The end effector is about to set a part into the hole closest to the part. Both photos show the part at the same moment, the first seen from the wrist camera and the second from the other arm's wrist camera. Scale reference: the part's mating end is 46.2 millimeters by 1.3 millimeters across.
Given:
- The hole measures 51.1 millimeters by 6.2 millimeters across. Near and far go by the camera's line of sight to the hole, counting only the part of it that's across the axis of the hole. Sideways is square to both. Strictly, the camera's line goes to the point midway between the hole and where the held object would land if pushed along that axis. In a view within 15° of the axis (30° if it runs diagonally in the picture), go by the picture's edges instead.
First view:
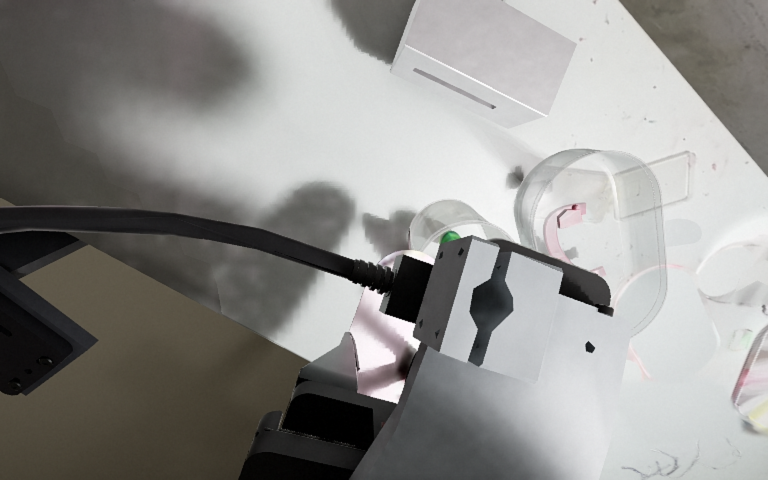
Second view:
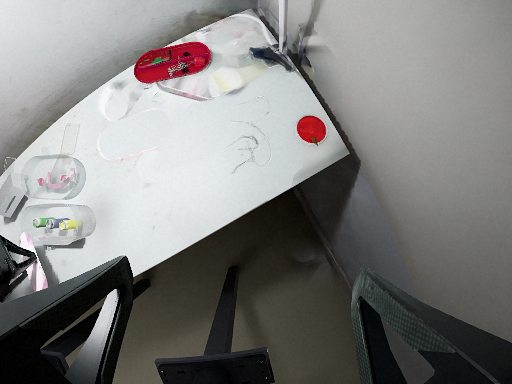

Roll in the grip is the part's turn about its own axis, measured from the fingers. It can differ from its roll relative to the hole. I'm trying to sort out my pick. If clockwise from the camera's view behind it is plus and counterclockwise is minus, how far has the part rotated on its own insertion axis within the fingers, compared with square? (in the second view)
2°

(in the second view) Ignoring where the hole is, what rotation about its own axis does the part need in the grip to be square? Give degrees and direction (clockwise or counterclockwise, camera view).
2° counterclockwise

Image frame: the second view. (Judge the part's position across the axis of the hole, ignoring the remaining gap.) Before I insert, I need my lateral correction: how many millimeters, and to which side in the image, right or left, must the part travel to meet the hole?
7.2 mm, left

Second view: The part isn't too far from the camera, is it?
No, it isn't.
